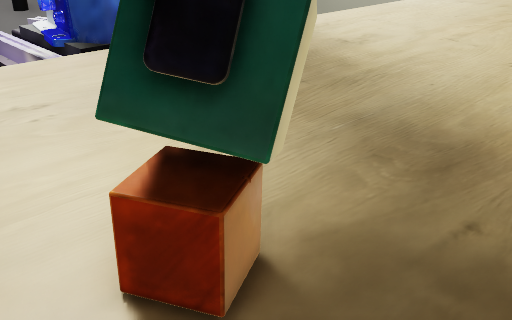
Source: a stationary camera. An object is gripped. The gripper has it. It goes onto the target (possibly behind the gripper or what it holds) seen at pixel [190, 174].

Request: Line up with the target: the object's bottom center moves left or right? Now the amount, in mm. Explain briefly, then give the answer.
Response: Bottom at (200,137), target at (190,174)
Gap along the axis ≈ 13.4 mm
Pushed straight on, it lands at (201,174)
Its miss has a component of 11.6 px right
Scale that way ≈ 3.03 px/mm
Offset = 11.6 / 3.03 = 3.8 mm
Final answer: left, 3.8 mm
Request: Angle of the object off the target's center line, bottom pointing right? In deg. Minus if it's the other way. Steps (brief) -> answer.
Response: Bottom at (200,137)
10 mm back along its center line: (207,107)
If it were straight, that would be at (199,108)
The difference has a component of 8.6 px right
At about 3.19 px/mm, that's 8.6 / 3.19 = 2.7 mm
Its back end leans asin(2.7 / 10) = 16° that way, so its bottom points left
Final answer: -16
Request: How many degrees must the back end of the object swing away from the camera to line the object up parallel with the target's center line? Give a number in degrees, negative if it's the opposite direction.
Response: -17
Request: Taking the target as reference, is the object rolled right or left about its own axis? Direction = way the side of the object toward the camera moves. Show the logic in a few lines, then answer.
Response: Across its bottom, its midline runs from (126,118) to (276,157)
Matched to the target, that would run from (131,118) to (274,158)
So it's rolled about 9° right
Final answer: right
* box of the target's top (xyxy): [105, 143, 264, 214]
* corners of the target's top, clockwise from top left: (105,192), (165,143), (264,159), (222,214)
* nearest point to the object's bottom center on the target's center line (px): (188,137)
